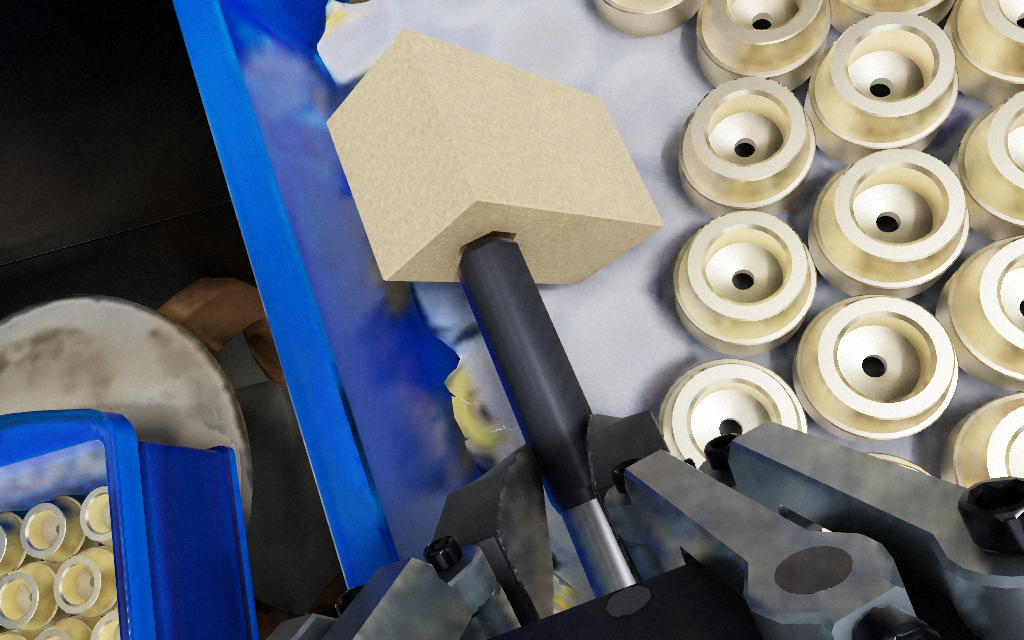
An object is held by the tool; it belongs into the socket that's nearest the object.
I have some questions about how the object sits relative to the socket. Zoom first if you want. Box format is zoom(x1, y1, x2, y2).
zoom(360, 210, 680, 530)
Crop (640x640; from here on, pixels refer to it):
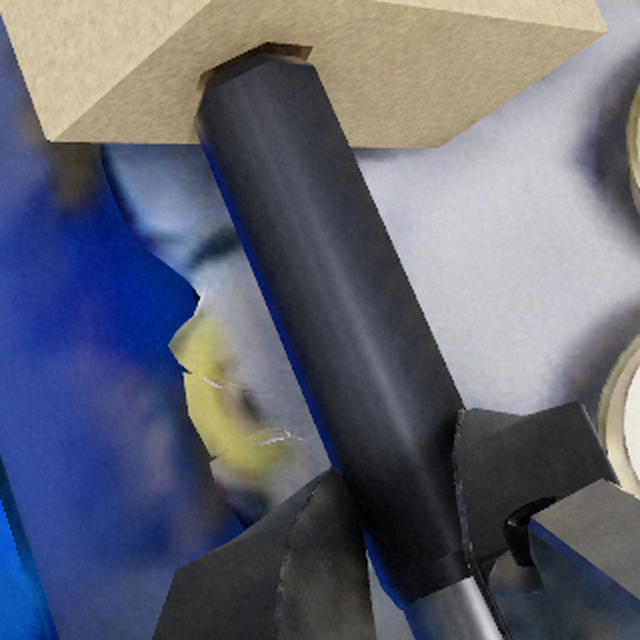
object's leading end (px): (247, 81)
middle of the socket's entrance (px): (250, 76)
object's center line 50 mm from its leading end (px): (404, 451)
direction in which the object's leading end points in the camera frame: [-0.37, -0.88, 0.30]
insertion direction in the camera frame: [-0.37, -0.89, 0.29]
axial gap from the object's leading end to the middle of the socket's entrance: 1.2 mm
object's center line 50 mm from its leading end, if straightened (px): (400, 453)
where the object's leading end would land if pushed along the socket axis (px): (243, 73)
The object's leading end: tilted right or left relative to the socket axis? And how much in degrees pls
left, 1°
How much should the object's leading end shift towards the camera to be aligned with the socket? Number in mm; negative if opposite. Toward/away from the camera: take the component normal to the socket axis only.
-1.9
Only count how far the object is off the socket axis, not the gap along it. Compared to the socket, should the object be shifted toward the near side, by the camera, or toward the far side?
Toward the far side, 1.9 mm.
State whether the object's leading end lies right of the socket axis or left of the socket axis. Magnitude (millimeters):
left, 0.7 mm
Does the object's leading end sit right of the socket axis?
no
